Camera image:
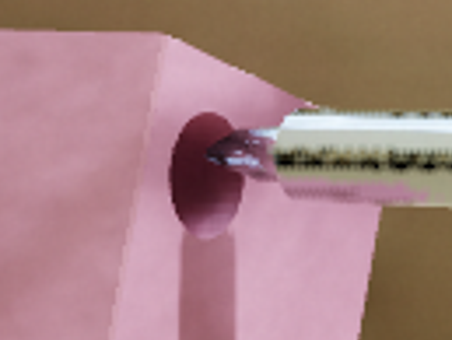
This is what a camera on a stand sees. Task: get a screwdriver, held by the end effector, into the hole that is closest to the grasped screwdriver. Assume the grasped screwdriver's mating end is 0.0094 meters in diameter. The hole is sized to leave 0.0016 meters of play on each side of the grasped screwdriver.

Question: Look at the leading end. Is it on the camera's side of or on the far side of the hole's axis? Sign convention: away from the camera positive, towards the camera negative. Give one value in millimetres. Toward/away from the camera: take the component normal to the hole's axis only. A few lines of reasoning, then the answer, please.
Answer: Leading end at [207, 153], hole at [207, 175]
Gap along the axis ≈ 0.3 mm
Pushed straight in, it lands at [205, 153]
Its miss has a component of 2.7 px towards the camera
Scale that way ≈ 5.97 px/mm
Offset = 2.7 / 5.97 = 0.5 mm
=> -0.5
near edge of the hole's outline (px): [169, 174]
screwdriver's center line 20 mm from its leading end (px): [373, 157]
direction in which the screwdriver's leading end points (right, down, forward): [-0.85, -0.02, 0.53]
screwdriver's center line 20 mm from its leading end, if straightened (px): [374, 159]
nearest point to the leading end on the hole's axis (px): [209, 175]
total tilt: 1°
